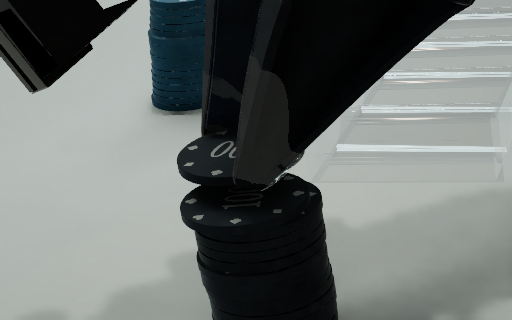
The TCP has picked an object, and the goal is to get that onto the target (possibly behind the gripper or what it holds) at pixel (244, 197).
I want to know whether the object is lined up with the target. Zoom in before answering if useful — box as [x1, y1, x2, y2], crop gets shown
[120, 50, 360, 290]
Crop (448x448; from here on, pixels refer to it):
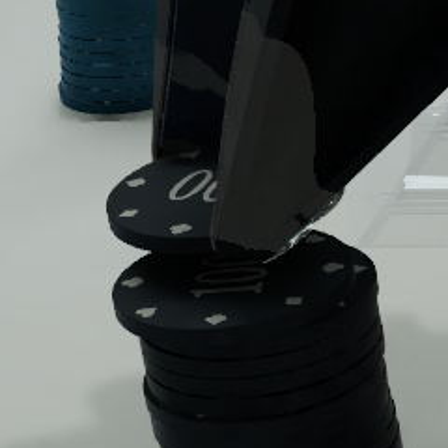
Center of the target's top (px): (231, 274)
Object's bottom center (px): (226, 202)
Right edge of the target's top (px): (353, 254)
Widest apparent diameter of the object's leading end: 239 px
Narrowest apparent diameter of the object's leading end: 93 px
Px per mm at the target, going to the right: 6.3
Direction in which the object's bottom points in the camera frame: [0.16, 0.91, 0.39]
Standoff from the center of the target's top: 7.3 mm
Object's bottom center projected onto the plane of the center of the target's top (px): (233, 244)

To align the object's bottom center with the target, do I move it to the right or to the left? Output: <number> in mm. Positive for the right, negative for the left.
-1.1

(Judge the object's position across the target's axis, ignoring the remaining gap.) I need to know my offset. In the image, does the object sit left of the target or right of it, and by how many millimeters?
Right of it, 1.1 mm

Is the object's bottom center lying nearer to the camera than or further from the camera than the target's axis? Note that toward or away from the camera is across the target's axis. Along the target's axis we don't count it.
Further

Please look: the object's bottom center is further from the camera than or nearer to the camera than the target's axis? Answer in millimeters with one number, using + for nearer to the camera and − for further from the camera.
-12.0

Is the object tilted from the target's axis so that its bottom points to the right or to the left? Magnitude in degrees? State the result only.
0.6 degrees right
